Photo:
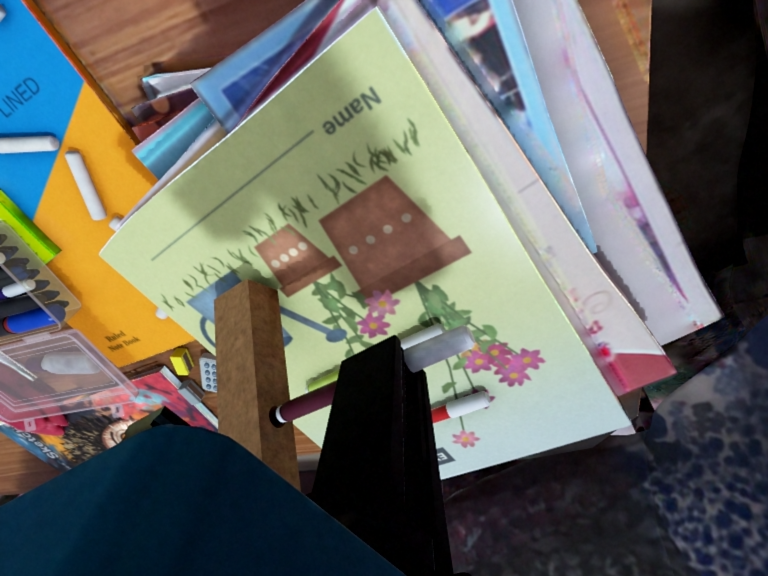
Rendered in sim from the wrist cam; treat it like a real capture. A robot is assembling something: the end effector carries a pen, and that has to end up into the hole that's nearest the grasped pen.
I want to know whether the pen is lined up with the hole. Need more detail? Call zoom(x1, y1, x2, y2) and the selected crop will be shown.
zoom(230, 360, 330, 460)
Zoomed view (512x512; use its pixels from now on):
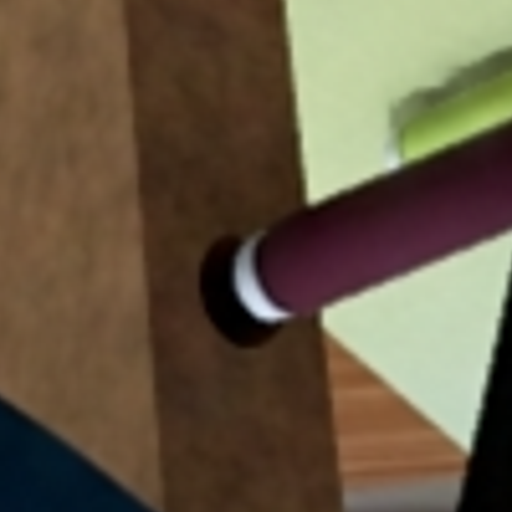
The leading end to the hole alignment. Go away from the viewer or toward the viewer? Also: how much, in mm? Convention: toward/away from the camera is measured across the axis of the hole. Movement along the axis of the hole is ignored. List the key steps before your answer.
Leading end at (250, 284), hole at (243, 290)
Gap along the axis ≈ 2.5 mm
Pushed straight in, it lands at (228, 293)
Its miss has a component of 15.5 px toward the viewer
Scale that way ≈ 9.19 px/mm
Offset = 15.5 / 9.19 = 1.7 mm
Final answer: 1.7 mm away
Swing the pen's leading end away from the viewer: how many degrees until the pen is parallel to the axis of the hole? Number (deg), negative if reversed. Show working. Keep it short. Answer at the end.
If it were straight, the pen would be seen about 46° from end-on
It's seen about 50° from end-on
Its rear end leans 50 - 46 = 4° away from the viewer, so its leading end points toward the viewer
Final answer: 4
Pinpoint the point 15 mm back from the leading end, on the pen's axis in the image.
(396, 222)
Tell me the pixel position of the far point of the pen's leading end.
(275, 273)
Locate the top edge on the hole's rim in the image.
(224, 234)
